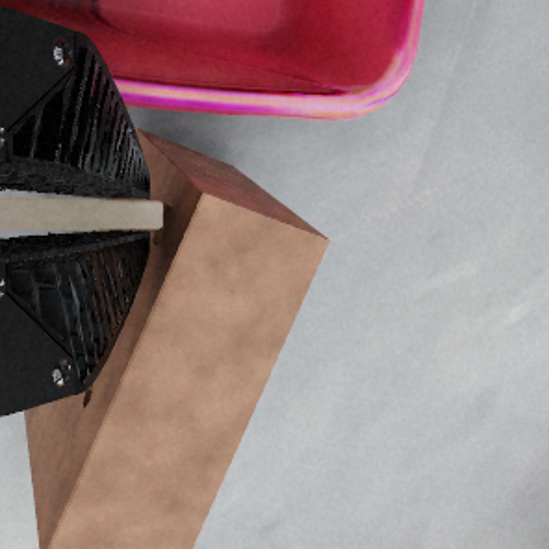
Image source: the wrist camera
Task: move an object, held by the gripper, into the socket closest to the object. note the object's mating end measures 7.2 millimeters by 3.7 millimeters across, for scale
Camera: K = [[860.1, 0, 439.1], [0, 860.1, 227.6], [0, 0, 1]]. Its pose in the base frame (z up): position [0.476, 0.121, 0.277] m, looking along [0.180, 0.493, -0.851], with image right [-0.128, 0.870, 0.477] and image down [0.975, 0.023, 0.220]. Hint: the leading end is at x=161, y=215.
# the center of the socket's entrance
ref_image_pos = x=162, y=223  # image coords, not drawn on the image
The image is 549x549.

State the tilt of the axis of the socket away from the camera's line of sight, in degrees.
75.1°

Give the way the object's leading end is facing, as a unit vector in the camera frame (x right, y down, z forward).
[0.84, 0.00, 0.55]

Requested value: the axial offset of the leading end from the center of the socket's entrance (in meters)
0.0008 m

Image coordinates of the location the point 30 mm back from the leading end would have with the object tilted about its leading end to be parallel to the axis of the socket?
x=30, y=169

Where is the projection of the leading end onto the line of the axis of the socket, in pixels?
x=159, y=222

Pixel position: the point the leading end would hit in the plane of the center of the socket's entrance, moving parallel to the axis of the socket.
x=164, y=216

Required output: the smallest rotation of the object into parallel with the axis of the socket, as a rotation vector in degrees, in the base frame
[4, -1, -19]

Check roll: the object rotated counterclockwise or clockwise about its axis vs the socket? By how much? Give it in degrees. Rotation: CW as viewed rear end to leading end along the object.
Hard to tell from this view: somewhere between 9.0° counterclockwise and 38.0° counterclockwise. I'd look again from closer, or from another side.

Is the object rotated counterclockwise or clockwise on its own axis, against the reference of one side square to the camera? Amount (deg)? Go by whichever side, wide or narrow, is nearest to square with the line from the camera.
Hard to tell from this view: probably between 27.0° clockwise and 2.0° counterclockwise. I'd look again from closer, or from another side.

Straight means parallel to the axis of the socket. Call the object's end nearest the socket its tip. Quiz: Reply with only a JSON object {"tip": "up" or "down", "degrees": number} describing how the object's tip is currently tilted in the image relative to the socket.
{"tip": "up", "degrees": 19.0}

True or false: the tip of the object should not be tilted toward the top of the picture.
True

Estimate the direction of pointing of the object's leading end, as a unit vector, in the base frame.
[-0.01, 1.00, -0.07]

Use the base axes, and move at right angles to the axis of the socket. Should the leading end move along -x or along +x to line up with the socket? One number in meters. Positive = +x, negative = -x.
0.0017

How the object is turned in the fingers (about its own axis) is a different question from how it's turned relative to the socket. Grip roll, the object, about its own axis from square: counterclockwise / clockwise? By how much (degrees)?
Unclear from this view: probably between 10.0° clockwise and 19.0° counterclockwise. I'd look again from closer, or from another side.
